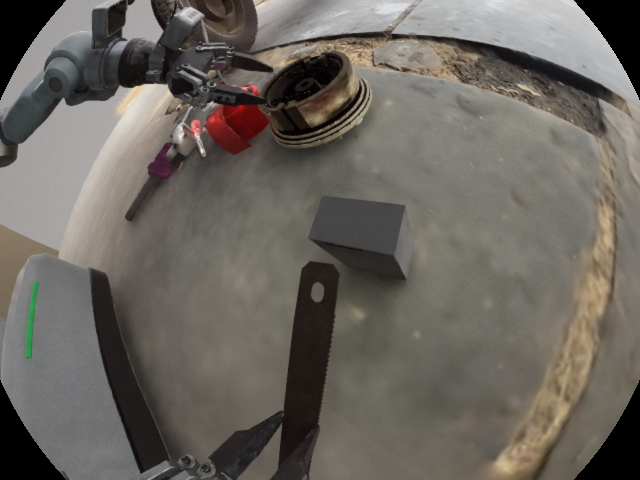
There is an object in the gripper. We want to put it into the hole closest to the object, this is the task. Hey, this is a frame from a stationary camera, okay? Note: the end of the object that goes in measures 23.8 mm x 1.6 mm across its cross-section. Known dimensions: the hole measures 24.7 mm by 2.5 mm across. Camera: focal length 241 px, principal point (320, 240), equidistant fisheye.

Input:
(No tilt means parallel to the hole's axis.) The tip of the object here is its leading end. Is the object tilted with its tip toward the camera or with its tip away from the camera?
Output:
It's tilted 7° with its tip toward the camera.
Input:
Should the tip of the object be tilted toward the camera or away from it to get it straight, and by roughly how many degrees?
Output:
Away from the camera, 7°
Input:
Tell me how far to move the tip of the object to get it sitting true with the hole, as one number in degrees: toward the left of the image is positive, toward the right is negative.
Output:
-10°
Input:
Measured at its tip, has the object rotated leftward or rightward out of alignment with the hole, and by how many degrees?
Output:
Leftward, 10°
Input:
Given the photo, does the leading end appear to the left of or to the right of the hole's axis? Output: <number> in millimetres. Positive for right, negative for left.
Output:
-8.7
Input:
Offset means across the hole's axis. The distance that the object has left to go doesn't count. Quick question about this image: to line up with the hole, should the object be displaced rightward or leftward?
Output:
It should be displaced rightward.
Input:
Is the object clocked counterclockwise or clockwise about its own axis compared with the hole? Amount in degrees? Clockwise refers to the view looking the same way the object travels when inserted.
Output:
clockwise, 4°
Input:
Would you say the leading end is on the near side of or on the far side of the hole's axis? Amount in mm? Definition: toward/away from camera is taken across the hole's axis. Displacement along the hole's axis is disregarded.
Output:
Unclear from this view: probably between 15.0 mm to the near side and 3.0 mm to the near side. A closer look or another angle would help.
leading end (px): (321, 262)
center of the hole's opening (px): (342, 246)
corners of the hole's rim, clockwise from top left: (323, 242), (360, 249), (361, 251), (325, 243)
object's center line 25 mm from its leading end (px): (315, 306)
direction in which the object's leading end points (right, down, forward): [0.13, -0.99, 0.10]
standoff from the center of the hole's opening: 13.8 mm
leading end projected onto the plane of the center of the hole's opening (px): (328, 239)
